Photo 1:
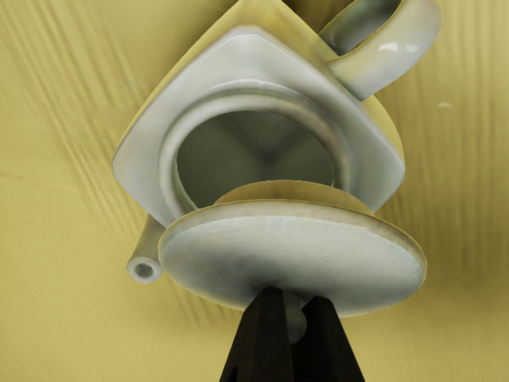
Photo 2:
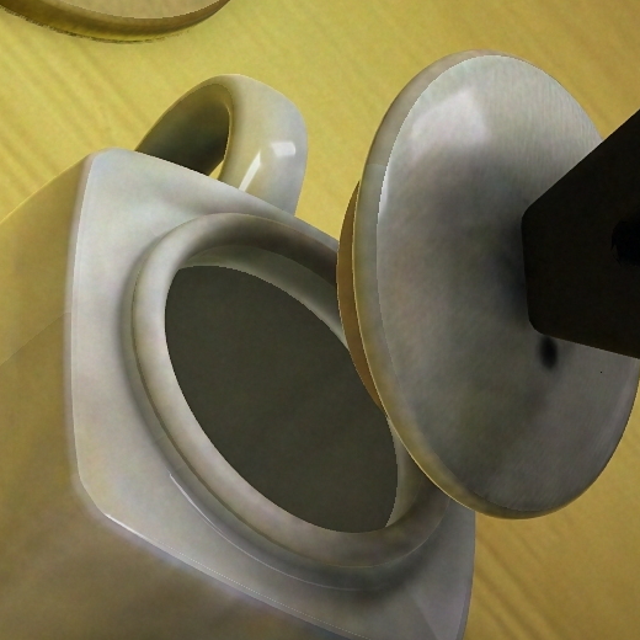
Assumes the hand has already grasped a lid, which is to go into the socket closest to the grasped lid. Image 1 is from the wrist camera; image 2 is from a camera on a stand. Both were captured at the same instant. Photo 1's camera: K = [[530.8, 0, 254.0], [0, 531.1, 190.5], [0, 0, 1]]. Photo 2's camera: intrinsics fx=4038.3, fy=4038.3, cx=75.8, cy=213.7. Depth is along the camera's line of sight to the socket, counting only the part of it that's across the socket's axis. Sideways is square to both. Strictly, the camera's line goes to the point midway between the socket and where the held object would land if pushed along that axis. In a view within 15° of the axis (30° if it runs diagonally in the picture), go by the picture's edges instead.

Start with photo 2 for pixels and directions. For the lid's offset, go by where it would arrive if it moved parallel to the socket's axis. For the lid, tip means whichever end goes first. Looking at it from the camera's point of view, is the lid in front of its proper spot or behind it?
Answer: behind
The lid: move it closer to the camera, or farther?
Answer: Closer
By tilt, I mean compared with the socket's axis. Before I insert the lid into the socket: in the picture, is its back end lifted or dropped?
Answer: Dropped
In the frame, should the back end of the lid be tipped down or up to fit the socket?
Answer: up
